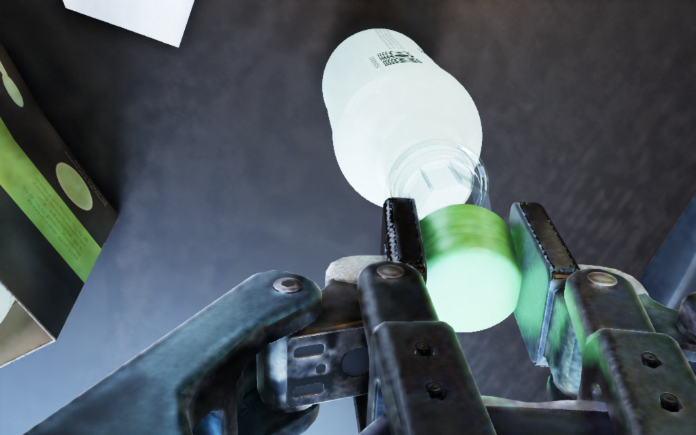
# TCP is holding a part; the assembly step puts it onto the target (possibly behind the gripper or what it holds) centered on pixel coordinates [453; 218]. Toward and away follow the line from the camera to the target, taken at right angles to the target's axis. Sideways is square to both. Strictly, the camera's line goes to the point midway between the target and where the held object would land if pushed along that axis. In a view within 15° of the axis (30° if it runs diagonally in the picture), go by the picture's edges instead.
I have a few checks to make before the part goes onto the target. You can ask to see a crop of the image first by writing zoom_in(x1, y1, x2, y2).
zoom_in(350, 110, 580, 340)
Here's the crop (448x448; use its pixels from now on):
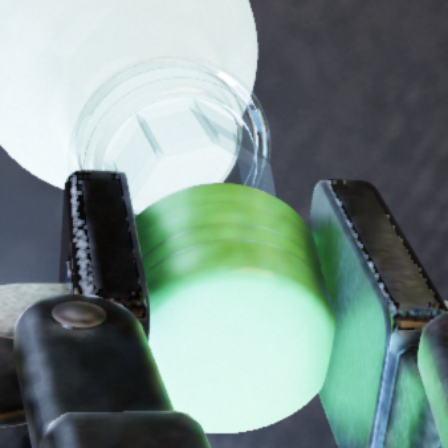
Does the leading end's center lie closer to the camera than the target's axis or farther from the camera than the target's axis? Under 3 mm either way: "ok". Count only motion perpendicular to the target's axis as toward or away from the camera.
farther
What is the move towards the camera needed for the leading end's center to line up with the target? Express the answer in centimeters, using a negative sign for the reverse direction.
0.58
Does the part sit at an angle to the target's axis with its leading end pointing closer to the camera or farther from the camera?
closer
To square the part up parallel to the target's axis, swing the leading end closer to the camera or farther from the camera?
farther
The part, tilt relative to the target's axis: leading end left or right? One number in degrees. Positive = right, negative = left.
10
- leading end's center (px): (212, 265)
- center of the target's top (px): (201, 210)
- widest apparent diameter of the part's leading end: 209 px
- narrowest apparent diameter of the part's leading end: 166 px
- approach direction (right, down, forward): [-0.08, -0.38, 0.92]
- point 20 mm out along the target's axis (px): (239, 279)
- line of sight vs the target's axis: 26 degrees
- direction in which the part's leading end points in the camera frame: [0.02, -0.55, 0.83]
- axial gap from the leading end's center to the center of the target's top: 0.32 cm
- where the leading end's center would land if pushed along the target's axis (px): (206, 254)
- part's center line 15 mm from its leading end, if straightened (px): (241, 320)
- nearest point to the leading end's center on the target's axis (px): (206, 220)
